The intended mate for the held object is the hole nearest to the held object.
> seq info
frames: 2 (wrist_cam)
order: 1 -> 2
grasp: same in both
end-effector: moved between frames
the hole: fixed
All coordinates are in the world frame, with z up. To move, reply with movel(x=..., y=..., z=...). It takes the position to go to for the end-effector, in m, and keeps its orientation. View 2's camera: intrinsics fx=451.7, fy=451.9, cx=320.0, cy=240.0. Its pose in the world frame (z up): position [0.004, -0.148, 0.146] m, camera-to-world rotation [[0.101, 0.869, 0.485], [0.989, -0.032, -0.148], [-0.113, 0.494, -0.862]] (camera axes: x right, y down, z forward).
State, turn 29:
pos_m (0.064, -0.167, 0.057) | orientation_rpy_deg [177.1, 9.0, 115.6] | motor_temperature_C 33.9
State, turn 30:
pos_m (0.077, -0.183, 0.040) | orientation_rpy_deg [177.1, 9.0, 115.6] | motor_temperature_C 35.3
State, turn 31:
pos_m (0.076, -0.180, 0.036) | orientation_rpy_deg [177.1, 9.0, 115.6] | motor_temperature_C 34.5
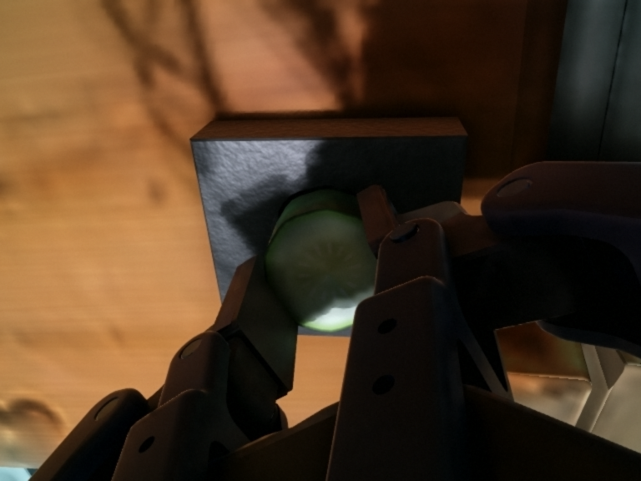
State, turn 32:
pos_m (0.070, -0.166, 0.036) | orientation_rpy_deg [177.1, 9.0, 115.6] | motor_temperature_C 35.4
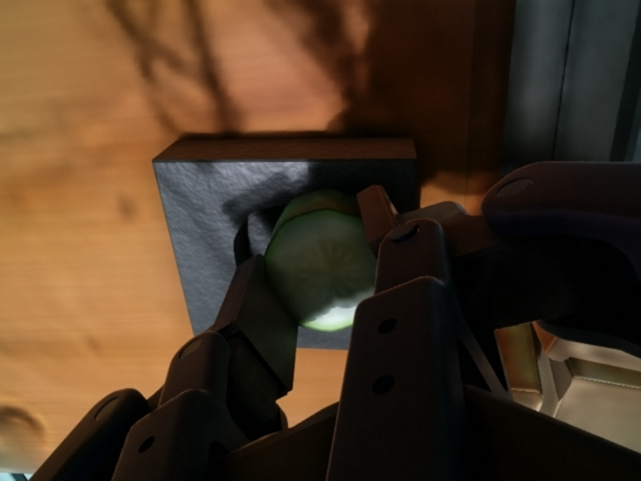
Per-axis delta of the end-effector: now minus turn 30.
(-0.007, 0.017, -0.004)
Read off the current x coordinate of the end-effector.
0.070
